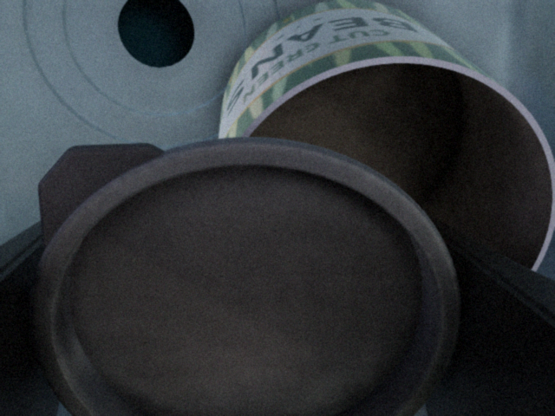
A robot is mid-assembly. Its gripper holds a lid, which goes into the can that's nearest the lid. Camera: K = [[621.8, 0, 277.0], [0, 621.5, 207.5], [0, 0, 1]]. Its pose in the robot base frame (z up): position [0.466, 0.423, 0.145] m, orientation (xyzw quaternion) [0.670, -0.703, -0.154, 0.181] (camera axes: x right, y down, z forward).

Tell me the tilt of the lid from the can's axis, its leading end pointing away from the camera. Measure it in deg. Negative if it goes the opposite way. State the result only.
-1
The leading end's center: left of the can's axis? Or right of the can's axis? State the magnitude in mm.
Left, 25.3 mm
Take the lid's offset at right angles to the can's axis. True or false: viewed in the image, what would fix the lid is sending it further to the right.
True
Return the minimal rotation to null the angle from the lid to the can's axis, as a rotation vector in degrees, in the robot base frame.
[0, 1, 0]
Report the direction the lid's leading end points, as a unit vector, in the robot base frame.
[0.02, 0.00, -1.00]
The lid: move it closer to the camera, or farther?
Closer
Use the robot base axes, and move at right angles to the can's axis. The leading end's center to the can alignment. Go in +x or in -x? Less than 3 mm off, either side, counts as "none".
+x
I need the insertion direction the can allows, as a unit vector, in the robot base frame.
[0.00, 0.00, -1.00]
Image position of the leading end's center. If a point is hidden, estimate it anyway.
x=248, y=303
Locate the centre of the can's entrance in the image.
x=384, y=229
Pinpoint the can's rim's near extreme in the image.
x=362, y=66
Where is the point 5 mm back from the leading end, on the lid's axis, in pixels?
x=248, y=322
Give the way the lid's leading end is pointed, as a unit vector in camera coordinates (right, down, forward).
[-0.05, -0.48, 0.88]
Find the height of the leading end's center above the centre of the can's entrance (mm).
10.1 mm
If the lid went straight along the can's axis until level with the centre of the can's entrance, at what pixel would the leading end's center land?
x=248, y=270
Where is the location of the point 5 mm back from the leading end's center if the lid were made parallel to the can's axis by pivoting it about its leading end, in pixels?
x=248, y=322
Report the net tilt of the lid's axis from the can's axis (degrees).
1 degree
